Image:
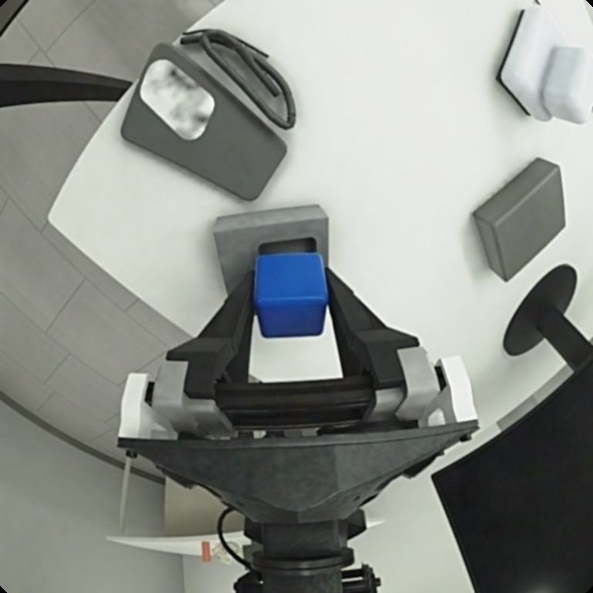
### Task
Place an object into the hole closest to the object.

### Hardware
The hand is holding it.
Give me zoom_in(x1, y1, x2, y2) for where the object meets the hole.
zoom_in(210, 180, 380, 350)
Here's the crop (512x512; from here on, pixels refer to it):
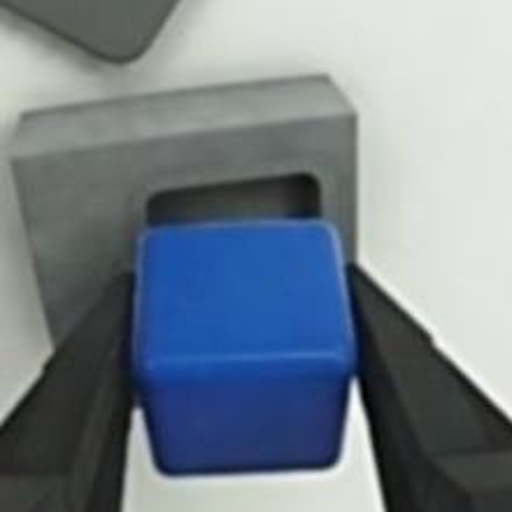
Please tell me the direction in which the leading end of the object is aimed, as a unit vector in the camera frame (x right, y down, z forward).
[-0.05, -0.78, 0.63]
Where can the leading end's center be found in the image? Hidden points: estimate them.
(239, 282)
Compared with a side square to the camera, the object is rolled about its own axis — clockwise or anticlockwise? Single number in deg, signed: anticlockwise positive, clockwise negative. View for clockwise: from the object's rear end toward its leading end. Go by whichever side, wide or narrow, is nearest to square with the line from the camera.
-1
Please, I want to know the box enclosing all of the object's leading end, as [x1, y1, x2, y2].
[143, 215, 330, 341]
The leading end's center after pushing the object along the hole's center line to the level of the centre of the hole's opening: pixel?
(228, 243)
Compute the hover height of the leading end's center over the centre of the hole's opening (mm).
18 mm
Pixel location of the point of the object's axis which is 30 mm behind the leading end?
(244, 391)
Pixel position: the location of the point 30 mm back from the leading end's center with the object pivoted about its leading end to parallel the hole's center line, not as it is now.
(261, 362)
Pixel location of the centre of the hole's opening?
(238, 258)
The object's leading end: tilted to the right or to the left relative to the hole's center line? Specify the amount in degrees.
Right, 9 deg
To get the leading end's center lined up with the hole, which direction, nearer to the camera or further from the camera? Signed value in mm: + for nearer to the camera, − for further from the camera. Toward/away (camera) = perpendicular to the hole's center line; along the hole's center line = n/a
-5
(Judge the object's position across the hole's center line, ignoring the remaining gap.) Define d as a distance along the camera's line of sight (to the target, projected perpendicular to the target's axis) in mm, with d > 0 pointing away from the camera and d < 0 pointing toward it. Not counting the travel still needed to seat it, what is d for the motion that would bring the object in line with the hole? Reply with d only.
5
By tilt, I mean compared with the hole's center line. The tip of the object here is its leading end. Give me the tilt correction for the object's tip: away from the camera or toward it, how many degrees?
Away from the camera, 14°
